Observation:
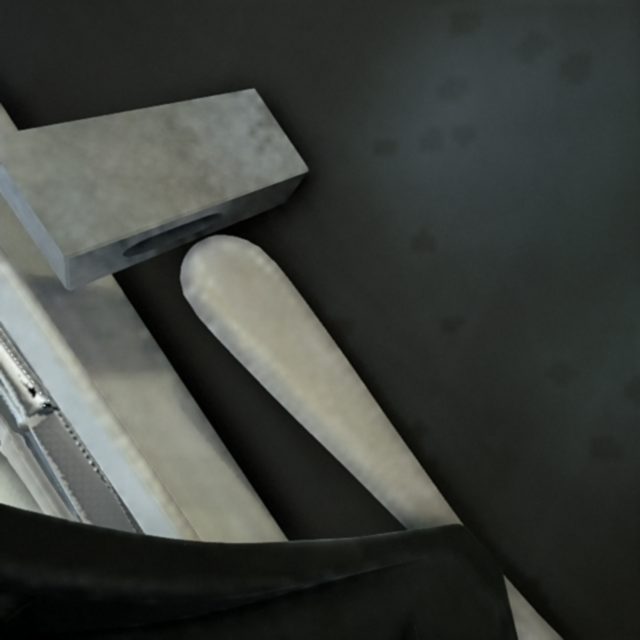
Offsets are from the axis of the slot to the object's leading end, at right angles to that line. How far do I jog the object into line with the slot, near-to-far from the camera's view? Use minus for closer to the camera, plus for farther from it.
-4.5 mm

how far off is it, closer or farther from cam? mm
farther, 4.5 mm

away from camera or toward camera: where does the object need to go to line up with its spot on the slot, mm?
toward camera, 4.5 mm

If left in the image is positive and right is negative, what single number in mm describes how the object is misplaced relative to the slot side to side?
-2.9 mm

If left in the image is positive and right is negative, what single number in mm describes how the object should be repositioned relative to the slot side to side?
+2.9 mm

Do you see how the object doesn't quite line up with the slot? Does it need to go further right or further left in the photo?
It needs to go further left.

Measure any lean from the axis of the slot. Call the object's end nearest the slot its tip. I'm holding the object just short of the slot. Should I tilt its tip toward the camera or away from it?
Toward the camera.

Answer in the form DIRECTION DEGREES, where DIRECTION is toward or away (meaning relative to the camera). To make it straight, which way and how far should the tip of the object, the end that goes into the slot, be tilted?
toward 2

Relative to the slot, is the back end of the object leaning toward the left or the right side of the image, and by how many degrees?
Toward the right side, 6 degrees
